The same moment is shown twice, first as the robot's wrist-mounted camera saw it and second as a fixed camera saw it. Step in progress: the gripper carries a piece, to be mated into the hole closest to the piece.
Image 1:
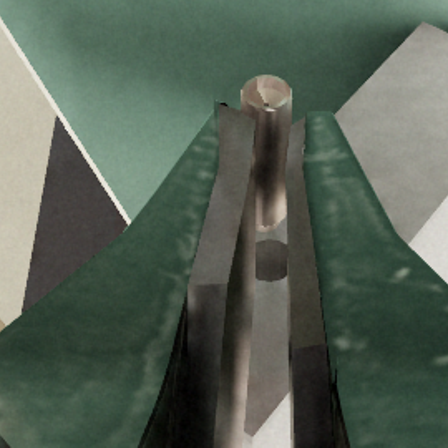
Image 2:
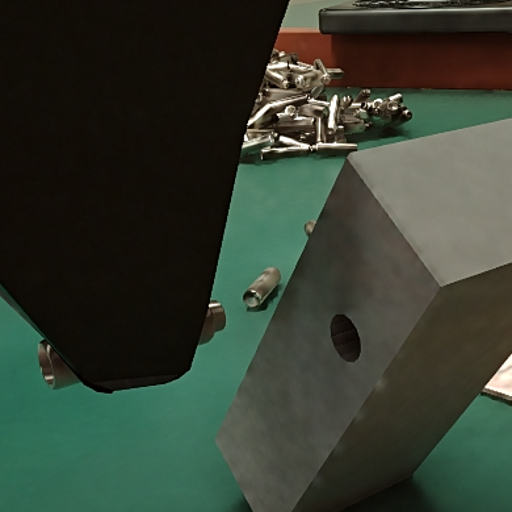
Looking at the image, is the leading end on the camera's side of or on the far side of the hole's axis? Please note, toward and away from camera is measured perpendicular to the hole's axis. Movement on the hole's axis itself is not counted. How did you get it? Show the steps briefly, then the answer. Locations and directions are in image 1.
Image 1: leading end at (264,220), hole at (269,260)
Image 2: leading end at (219,314), hole at (345,338)
Let g be the gap along the axis, d the offset away from image 1's camera, and s the offset to the right in image 1
s ≈ -0.6 mm
In image 1 it looks 4.4 mm out along the axis: 0.62 g + 0.79 d = 4.4
In image 2 it looks -7.6 mm across the axis (down is positive): 0.88 d - 0.48 s = -7.6
Solving: g = 18.5 mm, d = -9.0 mm
Final answer: Camera's side
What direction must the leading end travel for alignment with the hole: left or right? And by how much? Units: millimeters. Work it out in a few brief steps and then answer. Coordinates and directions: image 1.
Leading end at (264,220), hole at (269,260)
Gap along the axis ≈ 18.7 mm
Pushed straight in, it lands at (265,319)
Its miss has a component of 4.8 px left
Scale that way ≈ 7.87 px/mm
Offset = 4.8 / 7.87 = 0.6 mm
Final answer: Right, 0.6 mm
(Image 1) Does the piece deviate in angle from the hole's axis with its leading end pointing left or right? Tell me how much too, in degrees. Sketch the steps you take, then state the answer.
Leading end at (264,220)
20 mm back along its center line: (266,98)
If it were straight, that would be at (262,98)
The difference has a component of 4.3 px right
At about 9.36 px/mm, that's 4.3 / 9.36 = 0.5 mm
Its tail end leans asin(0.5 / 20) = 1° that way, so its leading end points left
Final answer: Left, 1°
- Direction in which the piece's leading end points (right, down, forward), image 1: [-0.01, 0.79, 0.61]
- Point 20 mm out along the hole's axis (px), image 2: (214,384)
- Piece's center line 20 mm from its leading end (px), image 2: (55,363)
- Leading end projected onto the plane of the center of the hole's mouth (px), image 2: (344,275)
